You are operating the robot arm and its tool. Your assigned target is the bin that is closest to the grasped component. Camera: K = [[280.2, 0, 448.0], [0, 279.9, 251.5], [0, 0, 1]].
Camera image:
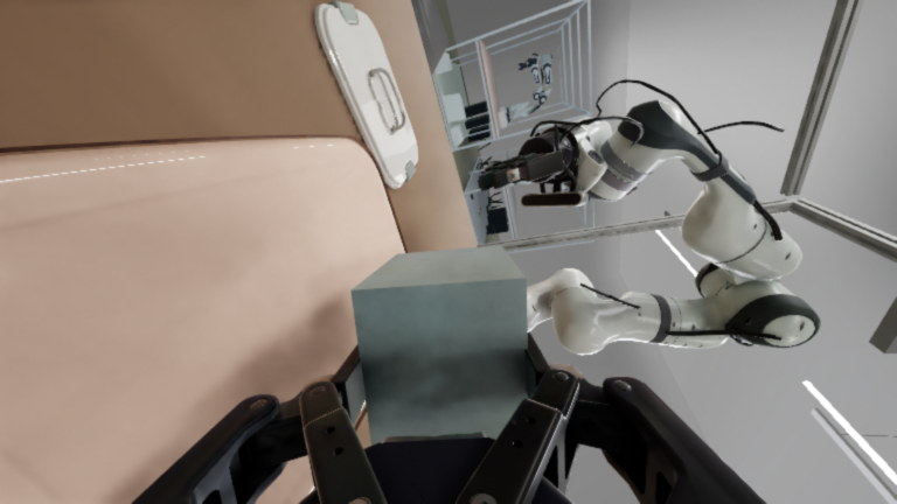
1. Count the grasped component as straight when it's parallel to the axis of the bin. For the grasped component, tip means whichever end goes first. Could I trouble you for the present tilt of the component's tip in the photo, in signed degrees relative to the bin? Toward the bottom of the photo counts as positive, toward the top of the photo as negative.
-2°

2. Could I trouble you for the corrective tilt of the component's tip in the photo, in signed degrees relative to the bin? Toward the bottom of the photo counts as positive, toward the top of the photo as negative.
+2°

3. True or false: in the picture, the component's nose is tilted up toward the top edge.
True

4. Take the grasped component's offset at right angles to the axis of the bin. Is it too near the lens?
No

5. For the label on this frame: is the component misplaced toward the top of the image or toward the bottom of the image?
Bottom

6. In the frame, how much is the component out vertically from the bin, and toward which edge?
31 mm, toward the bottom edge

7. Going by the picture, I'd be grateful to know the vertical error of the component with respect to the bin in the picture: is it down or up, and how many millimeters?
Down, 31 mm

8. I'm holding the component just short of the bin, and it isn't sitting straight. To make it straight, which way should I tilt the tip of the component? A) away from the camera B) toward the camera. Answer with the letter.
A

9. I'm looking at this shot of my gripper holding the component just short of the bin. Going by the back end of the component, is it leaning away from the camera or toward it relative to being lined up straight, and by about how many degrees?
Away from the camera, 15°
